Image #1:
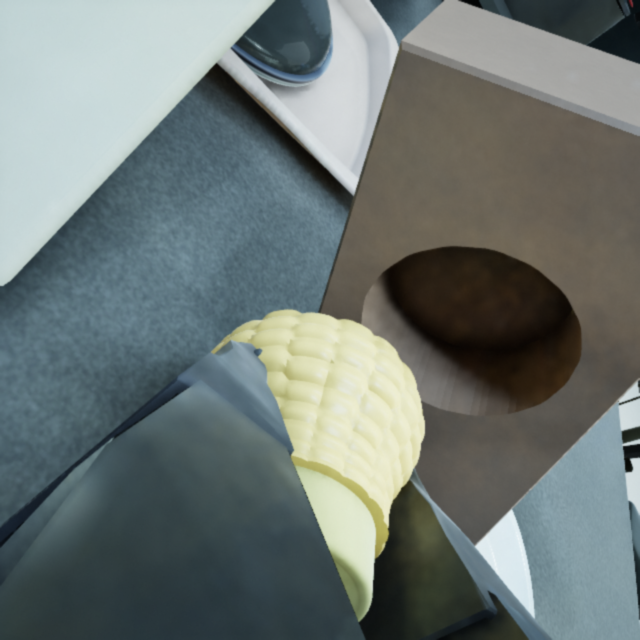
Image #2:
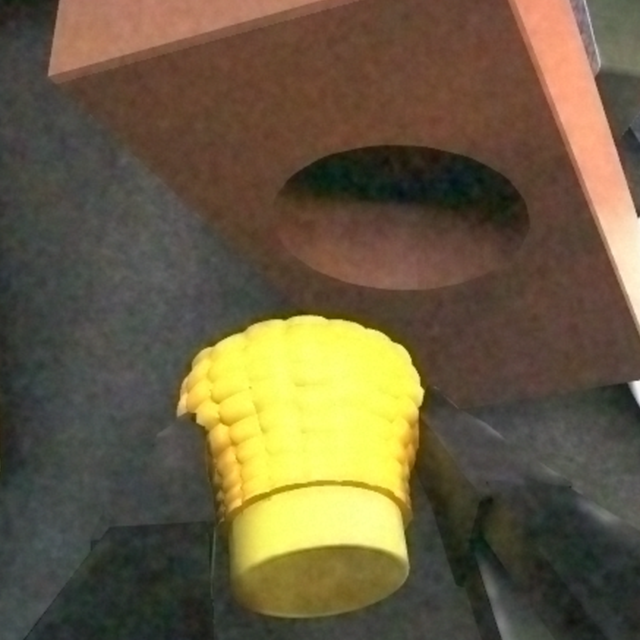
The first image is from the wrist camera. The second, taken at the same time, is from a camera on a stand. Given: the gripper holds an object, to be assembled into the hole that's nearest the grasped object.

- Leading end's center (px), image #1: (311, 396)
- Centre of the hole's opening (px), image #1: (463, 339)
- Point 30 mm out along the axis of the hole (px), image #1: (432, 461)
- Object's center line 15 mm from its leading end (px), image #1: (297, 460)
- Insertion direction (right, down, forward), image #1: [0.35, -0.59, 0.72]
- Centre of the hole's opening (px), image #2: (403, 226)
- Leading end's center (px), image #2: (303, 386)
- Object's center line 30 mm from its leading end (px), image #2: (318, 547)
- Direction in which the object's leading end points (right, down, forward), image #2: [-0.20, -0.84, 0.51]
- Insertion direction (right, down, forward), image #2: [-0.05, -0.94, 0.35]
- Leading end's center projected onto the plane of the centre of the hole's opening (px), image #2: (306, 277)
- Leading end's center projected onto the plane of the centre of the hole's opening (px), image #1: (347, 325)
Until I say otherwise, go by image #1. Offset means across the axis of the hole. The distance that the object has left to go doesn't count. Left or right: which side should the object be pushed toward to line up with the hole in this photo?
right
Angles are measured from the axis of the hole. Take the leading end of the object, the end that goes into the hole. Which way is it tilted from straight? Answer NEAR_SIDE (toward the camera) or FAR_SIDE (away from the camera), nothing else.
FAR_SIDE
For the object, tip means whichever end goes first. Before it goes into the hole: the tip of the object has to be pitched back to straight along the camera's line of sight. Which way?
Toward the lens
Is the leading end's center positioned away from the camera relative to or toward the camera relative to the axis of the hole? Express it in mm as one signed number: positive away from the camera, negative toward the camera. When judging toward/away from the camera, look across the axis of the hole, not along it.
7.7
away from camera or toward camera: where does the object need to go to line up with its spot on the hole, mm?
toward camera, 7.7 mm
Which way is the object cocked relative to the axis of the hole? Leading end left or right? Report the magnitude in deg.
Left, 12°
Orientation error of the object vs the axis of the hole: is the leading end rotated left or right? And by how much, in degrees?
Left, 12°
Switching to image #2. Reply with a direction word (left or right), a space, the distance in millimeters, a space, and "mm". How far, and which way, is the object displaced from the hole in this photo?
left 15.8 mm
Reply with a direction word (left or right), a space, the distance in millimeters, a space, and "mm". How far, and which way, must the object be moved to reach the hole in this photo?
right 15.8 mm
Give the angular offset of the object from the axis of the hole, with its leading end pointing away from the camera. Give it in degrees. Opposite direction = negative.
12
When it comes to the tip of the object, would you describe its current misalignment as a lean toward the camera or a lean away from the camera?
Away
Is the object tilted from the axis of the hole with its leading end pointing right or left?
Left
